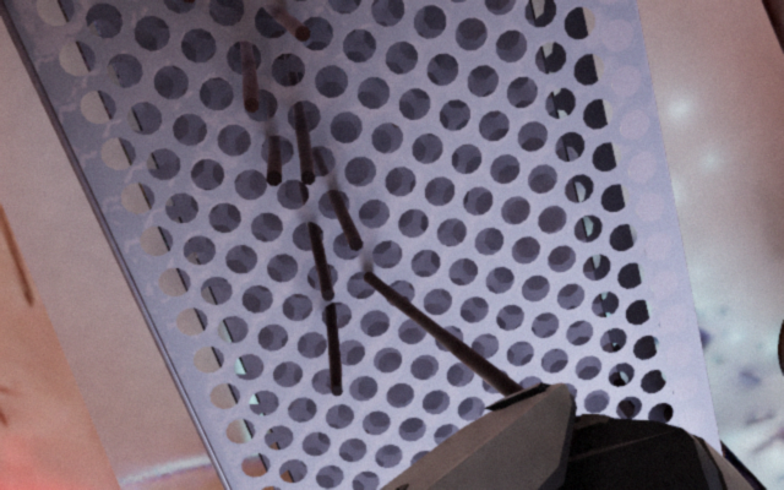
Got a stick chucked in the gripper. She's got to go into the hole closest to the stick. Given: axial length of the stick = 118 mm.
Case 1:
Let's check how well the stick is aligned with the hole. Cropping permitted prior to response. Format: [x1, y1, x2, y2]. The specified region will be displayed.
[300, 230, 440, 370]
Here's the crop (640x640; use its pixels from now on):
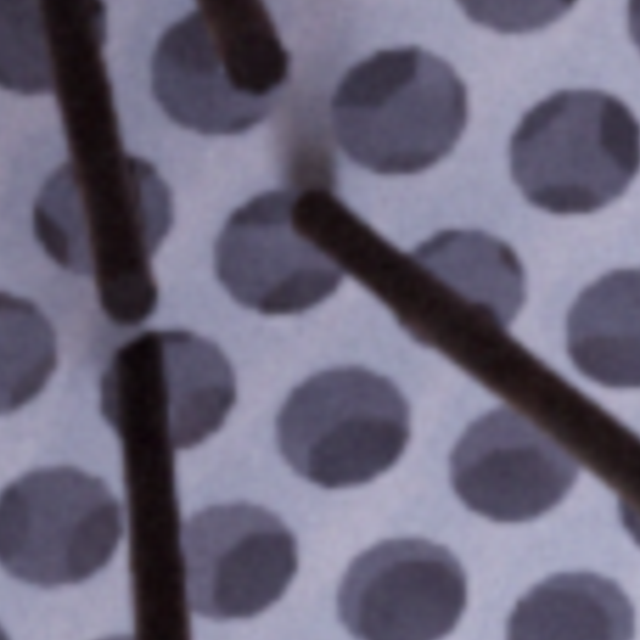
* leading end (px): (316, 216)
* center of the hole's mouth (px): (283, 252)
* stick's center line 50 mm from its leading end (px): (573, 419)
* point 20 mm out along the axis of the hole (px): (330, 400)
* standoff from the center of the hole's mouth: 0.9 mm
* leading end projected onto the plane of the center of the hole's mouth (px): (314, 210)
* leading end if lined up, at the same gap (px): (284, 258)

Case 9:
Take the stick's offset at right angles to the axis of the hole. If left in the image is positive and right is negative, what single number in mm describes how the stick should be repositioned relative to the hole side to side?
+2.5 mm

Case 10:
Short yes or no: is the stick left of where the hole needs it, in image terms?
No

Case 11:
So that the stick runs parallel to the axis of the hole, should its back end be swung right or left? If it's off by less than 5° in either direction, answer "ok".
left

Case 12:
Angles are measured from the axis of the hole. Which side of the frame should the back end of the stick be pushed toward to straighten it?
Left

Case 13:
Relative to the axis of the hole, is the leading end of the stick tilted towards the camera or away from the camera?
away

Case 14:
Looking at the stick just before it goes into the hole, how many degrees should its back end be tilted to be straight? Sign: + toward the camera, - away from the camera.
-9°

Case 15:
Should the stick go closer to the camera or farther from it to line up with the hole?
Farther
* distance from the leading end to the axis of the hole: 3.2 mm
